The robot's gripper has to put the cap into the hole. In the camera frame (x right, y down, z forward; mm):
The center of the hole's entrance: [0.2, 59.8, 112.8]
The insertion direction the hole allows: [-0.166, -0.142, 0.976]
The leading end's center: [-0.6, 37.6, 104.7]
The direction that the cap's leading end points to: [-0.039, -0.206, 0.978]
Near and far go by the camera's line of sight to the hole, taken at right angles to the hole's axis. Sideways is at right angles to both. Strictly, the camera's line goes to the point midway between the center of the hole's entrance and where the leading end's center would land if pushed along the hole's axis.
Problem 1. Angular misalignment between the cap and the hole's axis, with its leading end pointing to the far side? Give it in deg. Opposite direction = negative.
-2

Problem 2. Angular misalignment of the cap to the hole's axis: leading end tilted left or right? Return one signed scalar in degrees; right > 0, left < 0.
8

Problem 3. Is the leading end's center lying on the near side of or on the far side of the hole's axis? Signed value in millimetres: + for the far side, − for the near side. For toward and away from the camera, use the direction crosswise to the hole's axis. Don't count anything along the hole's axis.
-23
